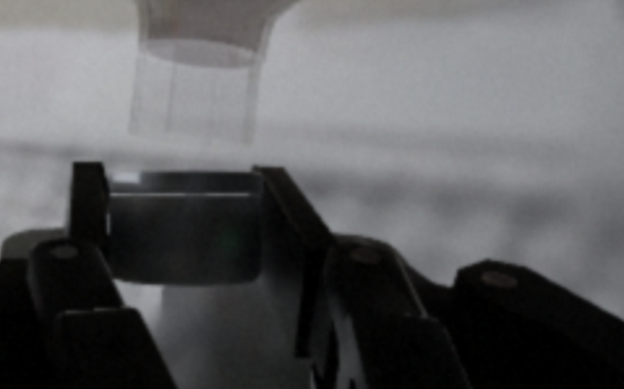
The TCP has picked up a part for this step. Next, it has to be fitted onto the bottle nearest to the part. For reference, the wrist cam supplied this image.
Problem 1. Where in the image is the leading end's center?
(184, 173)
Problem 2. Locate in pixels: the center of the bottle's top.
(189, 141)
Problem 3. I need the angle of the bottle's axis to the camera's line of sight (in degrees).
85°
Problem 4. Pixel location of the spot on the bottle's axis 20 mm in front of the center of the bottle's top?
(177, 240)
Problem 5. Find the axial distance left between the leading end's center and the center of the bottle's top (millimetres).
6.7 mm
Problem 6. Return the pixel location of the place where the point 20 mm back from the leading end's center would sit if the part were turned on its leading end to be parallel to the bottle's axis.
(172, 274)
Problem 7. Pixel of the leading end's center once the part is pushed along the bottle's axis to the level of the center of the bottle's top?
(188, 140)
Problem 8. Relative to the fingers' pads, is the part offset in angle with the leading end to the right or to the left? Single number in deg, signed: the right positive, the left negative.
-1
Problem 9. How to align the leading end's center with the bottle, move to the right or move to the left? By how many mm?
Right, 0.2 mm
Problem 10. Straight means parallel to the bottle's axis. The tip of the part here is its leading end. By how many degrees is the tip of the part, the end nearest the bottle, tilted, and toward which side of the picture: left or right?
8° to the left
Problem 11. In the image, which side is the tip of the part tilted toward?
Left
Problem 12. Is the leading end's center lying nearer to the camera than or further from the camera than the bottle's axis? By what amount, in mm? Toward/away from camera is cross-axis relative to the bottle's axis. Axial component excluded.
Can't tell exactly from this view: probably between 6.0 mm nearer and 18.0 mm further. I'd look again from closer, or from another side.
